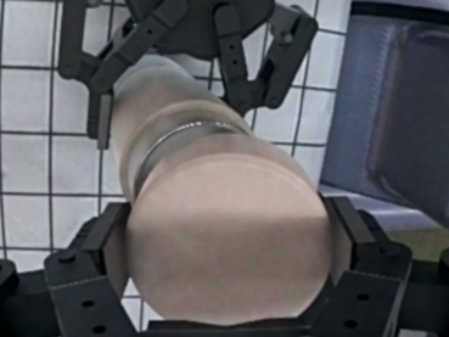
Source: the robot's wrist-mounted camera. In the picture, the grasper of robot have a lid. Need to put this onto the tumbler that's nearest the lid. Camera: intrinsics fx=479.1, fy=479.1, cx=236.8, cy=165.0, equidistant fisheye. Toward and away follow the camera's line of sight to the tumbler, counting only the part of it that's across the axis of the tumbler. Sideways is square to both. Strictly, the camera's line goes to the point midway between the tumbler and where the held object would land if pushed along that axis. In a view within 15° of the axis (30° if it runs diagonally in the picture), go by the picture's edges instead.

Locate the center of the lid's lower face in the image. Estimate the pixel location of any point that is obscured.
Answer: (228, 222)
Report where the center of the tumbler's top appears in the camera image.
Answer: (203, 189)
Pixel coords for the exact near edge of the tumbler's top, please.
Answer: (168, 131)
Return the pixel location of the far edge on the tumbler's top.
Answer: (235, 240)
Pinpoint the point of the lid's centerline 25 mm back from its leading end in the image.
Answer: (228, 257)
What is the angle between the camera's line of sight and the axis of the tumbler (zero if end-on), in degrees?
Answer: 27.2°
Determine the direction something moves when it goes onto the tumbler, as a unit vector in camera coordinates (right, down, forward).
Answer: [-0.30, -0.35, 0.89]
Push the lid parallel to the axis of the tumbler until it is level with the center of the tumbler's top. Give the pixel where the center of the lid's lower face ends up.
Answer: (207, 189)
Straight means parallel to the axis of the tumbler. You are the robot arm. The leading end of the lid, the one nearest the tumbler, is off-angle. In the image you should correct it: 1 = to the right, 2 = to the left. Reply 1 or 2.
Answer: 2
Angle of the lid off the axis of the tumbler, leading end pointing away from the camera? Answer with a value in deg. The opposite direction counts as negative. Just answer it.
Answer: +11.1
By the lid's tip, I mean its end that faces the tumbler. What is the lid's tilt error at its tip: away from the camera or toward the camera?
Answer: The tip is off by 11.1° away from the camera.
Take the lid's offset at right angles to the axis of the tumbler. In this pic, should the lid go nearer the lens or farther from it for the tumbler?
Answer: Nearer
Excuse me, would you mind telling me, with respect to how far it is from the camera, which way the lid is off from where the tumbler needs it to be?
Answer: Too far from the camera
